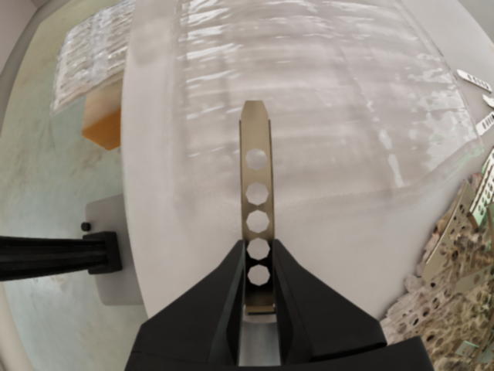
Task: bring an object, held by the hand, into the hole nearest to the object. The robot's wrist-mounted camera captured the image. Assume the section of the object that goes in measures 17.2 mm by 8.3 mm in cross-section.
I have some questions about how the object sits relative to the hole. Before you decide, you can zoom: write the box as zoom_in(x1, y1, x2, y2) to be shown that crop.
zoom_in(150, 191, 330, 371)
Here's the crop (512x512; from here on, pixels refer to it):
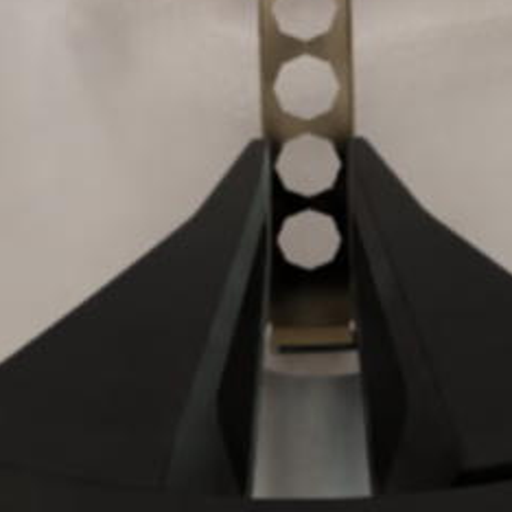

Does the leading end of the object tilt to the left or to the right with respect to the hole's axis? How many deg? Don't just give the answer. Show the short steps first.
Leading end at [311, 335]
50 mm back along its center line: [306, 84]
If it were straight, that would be at [302, 83]
The difference has a component of 4.4 px to the right
At about 5.38 px/mm, that's 4.4 / 5.38 = 0.8 mm
Its rear end leans asin(0.8 / 50) = 1° that way, so its leading end points to the left
Final answer: 1° left

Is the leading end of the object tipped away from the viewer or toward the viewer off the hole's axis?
Away

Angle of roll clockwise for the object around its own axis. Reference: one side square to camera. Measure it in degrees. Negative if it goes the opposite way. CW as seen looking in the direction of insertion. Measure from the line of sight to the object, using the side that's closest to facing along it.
-1

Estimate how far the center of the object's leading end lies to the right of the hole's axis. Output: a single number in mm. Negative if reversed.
-2.9

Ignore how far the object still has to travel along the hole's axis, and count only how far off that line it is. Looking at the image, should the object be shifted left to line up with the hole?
No

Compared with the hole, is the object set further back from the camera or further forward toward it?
Further forward

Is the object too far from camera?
No

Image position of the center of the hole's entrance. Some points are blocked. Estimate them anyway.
[325, 341]

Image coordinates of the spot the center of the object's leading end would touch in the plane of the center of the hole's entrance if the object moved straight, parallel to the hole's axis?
[311, 349]
